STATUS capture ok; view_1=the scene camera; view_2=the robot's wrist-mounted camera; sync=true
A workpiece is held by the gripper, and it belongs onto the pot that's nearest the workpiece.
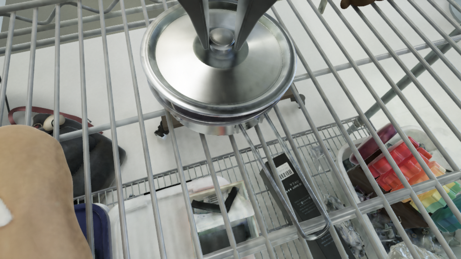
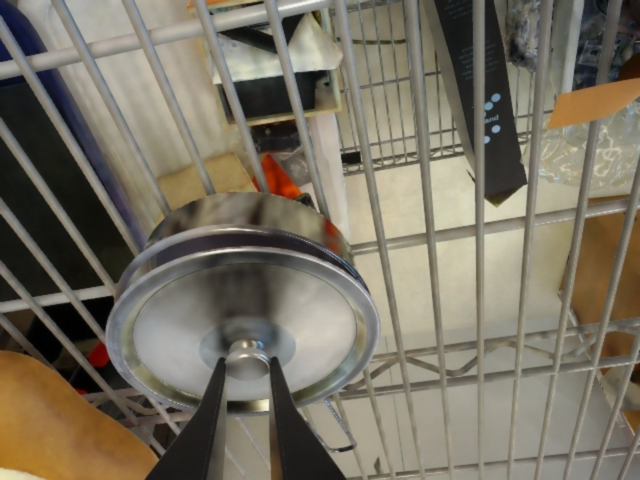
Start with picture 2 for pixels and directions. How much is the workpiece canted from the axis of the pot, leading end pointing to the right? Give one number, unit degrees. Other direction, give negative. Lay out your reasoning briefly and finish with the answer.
Leading end at (247, 339)
10 mm back along its center line: (248, 361)
If it were straight, that would be at (245, 361)
The difference has a component of 2.4 px to the right
At about 2.8 px/mm, that's 2.4 / 2.8 = 0.9 mm
Its back end leans asin(0.9 / 10) = 5° that way, so its leading end points to the left
Final answer: -5
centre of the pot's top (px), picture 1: (219, 60)
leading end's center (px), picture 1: (220, 52)
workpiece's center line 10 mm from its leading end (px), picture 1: (221, 40)
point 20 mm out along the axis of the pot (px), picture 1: (218, 37)
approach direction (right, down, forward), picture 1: [-0.01, 0.44, 0.90]
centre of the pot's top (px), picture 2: (246, 325)
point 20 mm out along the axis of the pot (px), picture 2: (241, 369)
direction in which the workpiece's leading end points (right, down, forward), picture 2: [-0.11, -0.67, 0.74]
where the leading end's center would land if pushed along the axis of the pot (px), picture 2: (249, 324)
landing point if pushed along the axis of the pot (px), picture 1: (220, 60)
